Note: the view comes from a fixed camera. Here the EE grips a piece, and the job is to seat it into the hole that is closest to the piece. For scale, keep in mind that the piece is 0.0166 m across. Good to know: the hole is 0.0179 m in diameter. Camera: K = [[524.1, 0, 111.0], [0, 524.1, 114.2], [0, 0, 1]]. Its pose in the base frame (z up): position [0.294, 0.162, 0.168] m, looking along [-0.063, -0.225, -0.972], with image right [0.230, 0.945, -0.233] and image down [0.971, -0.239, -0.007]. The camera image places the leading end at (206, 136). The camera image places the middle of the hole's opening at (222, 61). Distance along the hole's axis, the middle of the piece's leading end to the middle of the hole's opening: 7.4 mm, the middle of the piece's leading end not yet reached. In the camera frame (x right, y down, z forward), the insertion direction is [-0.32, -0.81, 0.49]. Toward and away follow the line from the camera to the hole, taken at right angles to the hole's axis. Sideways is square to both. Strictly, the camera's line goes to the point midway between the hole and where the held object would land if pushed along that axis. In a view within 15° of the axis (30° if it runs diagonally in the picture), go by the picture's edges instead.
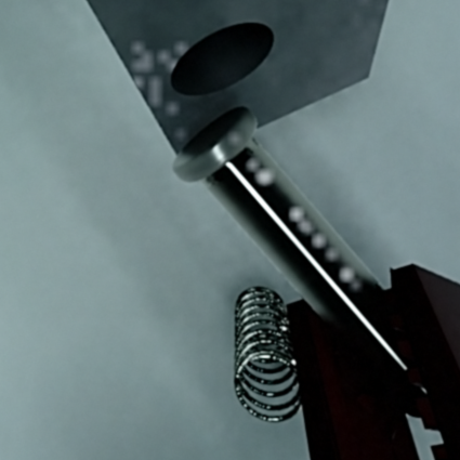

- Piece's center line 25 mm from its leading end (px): (301, 244)
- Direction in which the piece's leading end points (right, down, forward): [-0.66, -0.75, -0.05]
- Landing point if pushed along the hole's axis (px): (189, 101)
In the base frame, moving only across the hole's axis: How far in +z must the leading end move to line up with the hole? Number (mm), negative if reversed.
6
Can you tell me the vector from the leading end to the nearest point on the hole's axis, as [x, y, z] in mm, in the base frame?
[-4.7, 7.2, 6.5]
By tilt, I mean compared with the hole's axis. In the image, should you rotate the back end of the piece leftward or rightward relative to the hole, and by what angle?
Leftward, 13°
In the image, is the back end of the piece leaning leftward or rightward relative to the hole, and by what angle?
Rightward, 13°
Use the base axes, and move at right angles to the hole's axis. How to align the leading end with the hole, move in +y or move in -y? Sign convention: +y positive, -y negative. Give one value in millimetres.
7
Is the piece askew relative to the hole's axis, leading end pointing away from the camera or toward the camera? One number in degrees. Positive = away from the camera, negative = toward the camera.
-35
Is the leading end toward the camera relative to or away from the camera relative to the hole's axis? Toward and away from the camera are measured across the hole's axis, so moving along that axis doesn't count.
Away
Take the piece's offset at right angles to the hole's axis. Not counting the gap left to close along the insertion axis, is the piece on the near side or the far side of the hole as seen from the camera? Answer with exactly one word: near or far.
far
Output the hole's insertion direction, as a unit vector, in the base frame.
[-0.89, -0.22, -0.40]
